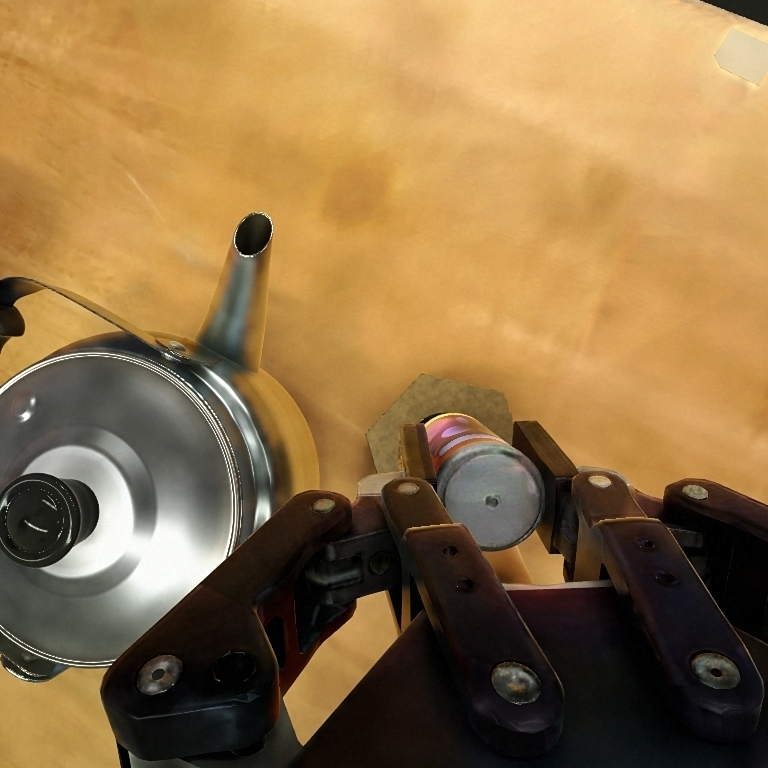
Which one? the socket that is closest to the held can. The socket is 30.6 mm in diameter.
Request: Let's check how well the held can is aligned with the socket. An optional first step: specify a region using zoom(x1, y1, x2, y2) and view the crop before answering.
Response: zoom(370, 360, 540, 530)
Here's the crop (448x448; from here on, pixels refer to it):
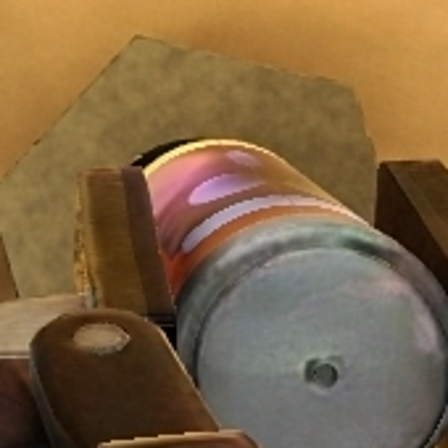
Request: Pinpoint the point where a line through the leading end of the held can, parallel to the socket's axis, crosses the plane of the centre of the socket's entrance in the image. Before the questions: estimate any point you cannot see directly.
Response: (218, 235)
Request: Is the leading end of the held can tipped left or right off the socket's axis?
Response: left
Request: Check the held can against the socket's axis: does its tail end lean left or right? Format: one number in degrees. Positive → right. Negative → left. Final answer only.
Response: 8
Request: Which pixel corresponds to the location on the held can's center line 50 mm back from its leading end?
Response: (291, 359)
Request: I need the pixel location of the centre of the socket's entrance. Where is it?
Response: (200, 247)
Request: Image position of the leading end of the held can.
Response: (218, 240)
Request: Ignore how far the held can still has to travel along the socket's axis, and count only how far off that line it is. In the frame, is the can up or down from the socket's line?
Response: It's up from the line in the frame.
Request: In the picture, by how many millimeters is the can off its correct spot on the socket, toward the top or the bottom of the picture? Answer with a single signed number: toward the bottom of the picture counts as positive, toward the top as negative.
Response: -1.6 mm
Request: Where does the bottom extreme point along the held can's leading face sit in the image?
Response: (216, 343)
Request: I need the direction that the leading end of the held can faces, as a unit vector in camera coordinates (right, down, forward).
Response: [-0.02, -0.11, 0.99]
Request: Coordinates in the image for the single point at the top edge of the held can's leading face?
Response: (219, 136)
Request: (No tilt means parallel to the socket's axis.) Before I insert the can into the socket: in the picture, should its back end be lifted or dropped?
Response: Lifted
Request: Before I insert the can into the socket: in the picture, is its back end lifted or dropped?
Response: Dropped
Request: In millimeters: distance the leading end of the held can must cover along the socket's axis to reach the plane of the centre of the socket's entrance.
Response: Can't tell exactly from nearly end-on: probably 1 to 23 mm. A look from the side would settle it.
